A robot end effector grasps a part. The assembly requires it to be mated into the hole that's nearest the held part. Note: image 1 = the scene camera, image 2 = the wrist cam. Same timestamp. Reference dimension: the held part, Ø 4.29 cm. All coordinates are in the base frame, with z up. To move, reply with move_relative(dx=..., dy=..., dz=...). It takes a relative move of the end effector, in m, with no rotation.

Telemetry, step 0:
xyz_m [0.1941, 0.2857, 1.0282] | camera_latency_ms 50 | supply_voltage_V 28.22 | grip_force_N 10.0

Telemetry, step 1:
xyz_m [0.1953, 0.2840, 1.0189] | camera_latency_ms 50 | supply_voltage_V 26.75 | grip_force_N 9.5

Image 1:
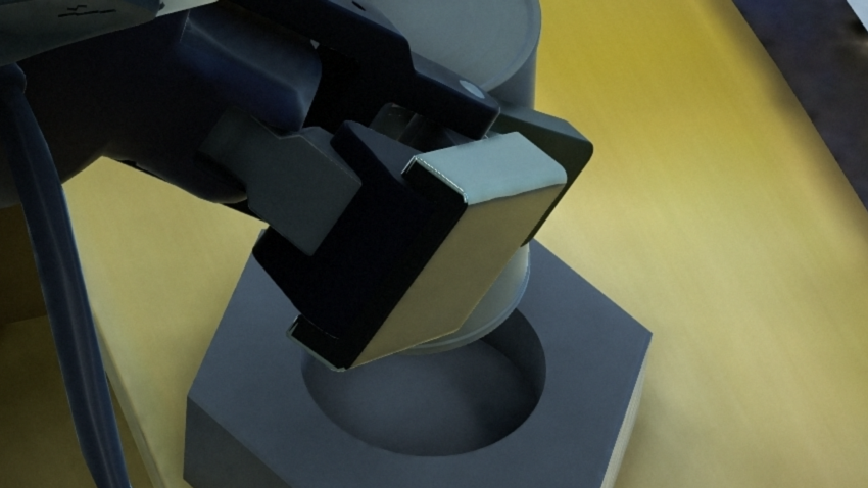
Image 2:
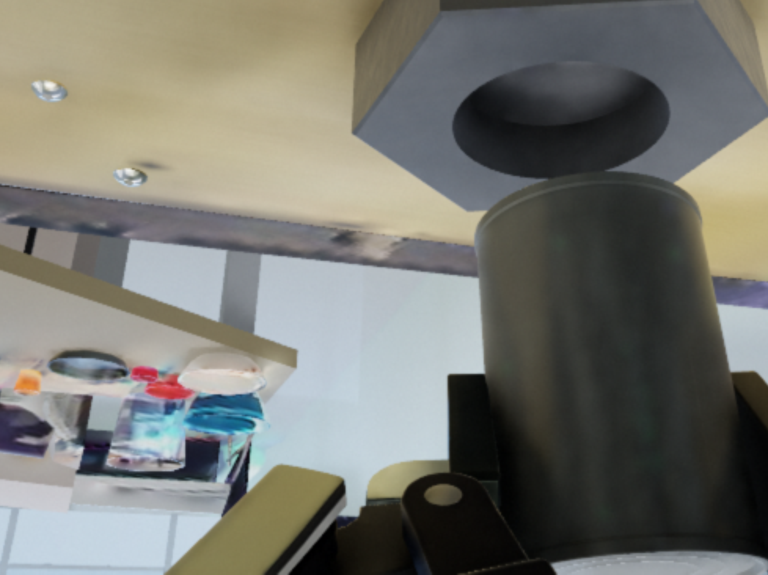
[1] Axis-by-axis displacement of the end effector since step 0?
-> [0.0012, -0.0017, -0.0093]
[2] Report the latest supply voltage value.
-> 26.75 V
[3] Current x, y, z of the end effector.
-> [0.1953, 0.2840, 1.0189]
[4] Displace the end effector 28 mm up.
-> move_relative(dx=0.0000, dy=0.0000, dz=0.0280)
